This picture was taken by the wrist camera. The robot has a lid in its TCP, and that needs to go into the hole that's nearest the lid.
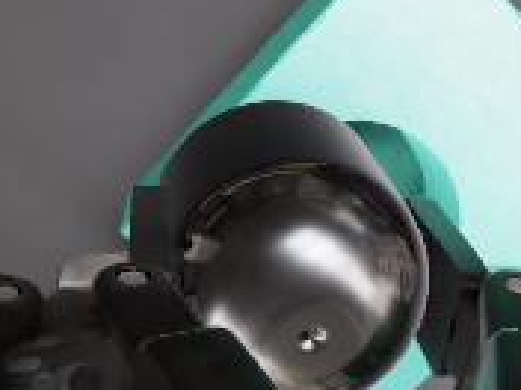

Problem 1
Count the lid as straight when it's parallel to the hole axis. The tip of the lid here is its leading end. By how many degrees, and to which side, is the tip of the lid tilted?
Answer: 3° to the left

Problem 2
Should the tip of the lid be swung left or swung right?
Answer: It should be swung right.

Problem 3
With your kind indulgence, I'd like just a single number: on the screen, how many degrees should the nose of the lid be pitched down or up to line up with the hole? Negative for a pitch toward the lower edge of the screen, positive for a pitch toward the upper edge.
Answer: -10°

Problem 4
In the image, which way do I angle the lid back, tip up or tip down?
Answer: Tip down

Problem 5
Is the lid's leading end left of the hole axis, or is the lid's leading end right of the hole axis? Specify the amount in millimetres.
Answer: Left, 21.6 mm

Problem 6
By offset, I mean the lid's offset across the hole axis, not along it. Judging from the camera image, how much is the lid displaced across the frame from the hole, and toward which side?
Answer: 21.6 mm toward the left

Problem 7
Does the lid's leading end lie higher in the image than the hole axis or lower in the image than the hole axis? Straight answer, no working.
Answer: Higher

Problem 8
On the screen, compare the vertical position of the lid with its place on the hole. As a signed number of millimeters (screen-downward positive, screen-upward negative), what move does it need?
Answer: +6.3 mm
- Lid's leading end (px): [269, 211]
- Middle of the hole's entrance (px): [355, 232]
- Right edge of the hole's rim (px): [460, 232]
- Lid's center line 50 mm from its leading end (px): [308, 331]
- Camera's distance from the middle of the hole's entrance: 19.9 cm
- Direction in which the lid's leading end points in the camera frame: [0.03, -0.38, 0.93]
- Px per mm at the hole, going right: 4.1
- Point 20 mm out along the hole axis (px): [373, 257]
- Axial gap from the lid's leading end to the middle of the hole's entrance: 5.9 mm
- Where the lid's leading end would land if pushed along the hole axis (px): [267, 205]
